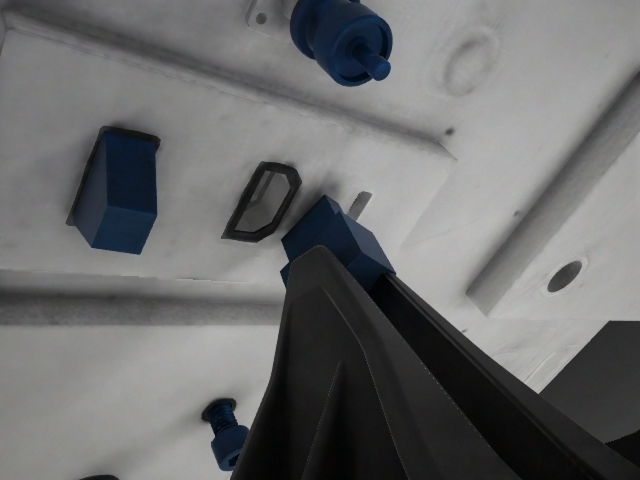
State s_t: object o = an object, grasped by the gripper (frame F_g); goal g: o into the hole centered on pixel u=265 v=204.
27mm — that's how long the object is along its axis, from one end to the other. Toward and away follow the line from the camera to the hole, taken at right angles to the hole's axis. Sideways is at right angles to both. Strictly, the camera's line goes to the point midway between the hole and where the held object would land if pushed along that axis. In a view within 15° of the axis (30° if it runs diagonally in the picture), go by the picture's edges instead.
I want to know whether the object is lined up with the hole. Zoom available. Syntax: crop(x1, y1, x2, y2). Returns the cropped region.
crop(170, 140, 380, 350)
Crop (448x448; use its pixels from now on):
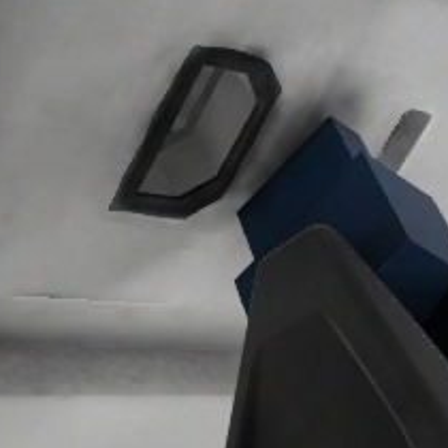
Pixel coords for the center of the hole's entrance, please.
(204, 137)
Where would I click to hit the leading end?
(305, 179)
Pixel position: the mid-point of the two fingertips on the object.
(346, 253)
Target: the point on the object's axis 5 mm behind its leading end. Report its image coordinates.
(317, 204)
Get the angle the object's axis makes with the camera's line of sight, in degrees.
40.1 degrees
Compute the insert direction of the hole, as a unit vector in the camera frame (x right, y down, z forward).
[-0.45, -0.63, 0.63]
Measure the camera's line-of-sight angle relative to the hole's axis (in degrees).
45.4 degrees
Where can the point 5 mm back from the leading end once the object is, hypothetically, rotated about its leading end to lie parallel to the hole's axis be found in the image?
(324, 206)
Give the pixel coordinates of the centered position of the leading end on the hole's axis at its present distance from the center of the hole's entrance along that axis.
(218, 157)
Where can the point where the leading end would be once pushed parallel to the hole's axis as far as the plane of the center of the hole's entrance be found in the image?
(291, 159)
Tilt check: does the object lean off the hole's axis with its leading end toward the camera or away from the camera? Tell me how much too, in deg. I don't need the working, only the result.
away, 9.8 degrees
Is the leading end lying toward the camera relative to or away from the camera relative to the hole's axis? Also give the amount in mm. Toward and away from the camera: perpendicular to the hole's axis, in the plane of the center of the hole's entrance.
away, 11.6 mm
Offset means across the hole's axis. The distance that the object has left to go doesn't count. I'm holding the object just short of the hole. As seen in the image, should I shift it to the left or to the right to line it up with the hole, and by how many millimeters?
To the left, 6.8 mm
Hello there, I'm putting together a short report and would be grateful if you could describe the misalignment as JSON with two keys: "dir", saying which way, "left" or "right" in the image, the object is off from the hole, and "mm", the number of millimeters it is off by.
{"dir": "right", "mm": 6.8}
